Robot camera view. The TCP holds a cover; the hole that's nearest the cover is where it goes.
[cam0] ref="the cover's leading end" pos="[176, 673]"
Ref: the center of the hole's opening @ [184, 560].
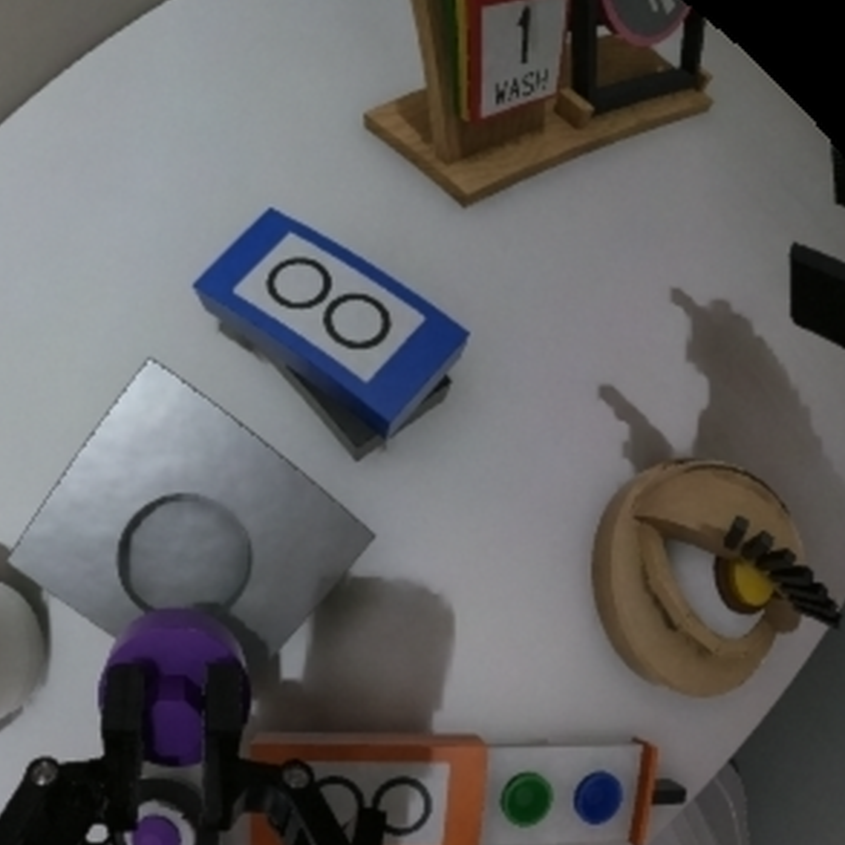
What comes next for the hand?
Shift the cover 26.2 mm toward the viewer. Then push it straight in.

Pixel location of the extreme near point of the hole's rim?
[189, 493]

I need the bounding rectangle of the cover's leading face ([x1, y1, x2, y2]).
[107, 607, 245, 734]

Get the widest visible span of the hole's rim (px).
136

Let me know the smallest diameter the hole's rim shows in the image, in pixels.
131

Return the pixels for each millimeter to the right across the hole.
3.3

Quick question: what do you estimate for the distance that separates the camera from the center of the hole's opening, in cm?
17.5 cm

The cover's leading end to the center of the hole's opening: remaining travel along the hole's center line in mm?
Hard to tell from nearly end-on: roughly 10 to 29 mm. A side view would settle it.

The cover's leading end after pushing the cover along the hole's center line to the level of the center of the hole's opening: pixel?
[178, 642]
